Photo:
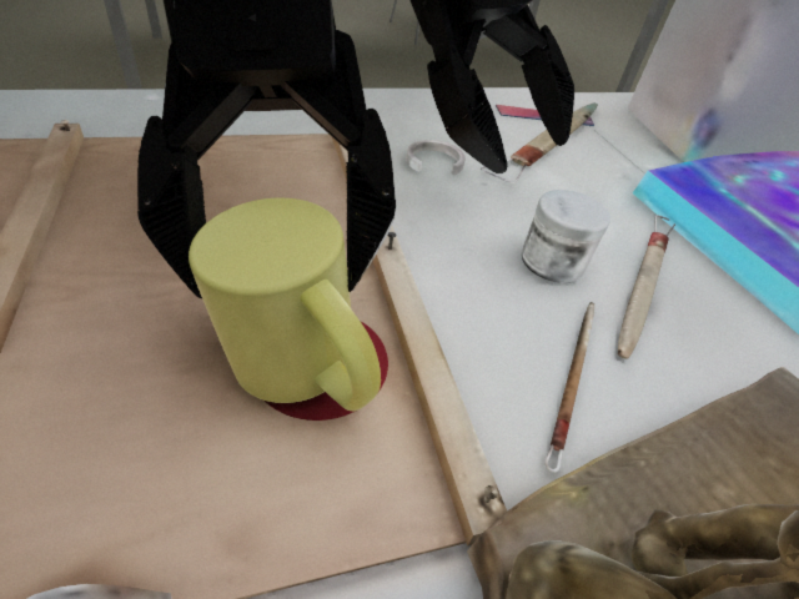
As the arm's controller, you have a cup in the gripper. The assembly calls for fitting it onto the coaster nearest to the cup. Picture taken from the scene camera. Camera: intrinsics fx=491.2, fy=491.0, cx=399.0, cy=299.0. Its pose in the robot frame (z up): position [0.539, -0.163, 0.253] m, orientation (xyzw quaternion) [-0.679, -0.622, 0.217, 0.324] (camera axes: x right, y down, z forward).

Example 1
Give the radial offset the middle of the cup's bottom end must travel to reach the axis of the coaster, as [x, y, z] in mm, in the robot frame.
[1.1, 16.8, 0.0]

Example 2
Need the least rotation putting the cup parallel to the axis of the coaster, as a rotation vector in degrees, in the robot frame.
[-7, 0, 0]

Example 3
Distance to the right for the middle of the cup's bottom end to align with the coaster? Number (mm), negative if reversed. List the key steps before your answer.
Leading end at (294, 352), coaster at (320, 360)
Gap along the axis ≈ 7.4 mm
Pushed straight on, it lands at (294, 359)
Its miss has a component of 25.5 px to the left
Scale that way ≈ 1.52 px/mm
Offset = 25.5 / 1.52 = 16.8 mm
Answer: 16.8

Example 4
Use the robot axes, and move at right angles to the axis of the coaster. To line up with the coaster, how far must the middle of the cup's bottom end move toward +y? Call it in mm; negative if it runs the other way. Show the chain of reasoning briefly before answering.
Move to the right ≈ 16.8 mm, along [-0.02, 1.00, 0.00]
Move away from the viewer ≈ -1.5 mm, along [-1.00, -0.02, 0.00]
y: 16.8 × 1.0 + -1.5 × -0.02 = 16.8 mm
Answer: 16.8

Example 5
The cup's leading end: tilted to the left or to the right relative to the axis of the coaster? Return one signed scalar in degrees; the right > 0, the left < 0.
7

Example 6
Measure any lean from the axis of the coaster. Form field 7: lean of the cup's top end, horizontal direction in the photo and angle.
Left, 7°
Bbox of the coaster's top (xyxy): [248, 310, 388, 420]
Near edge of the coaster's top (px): (323, 420)
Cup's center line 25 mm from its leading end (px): (287, 327)
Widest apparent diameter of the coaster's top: 140 px
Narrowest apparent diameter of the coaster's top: 109 px
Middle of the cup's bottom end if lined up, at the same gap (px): (320, 353)
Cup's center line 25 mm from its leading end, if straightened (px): (292, 327)
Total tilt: 7°
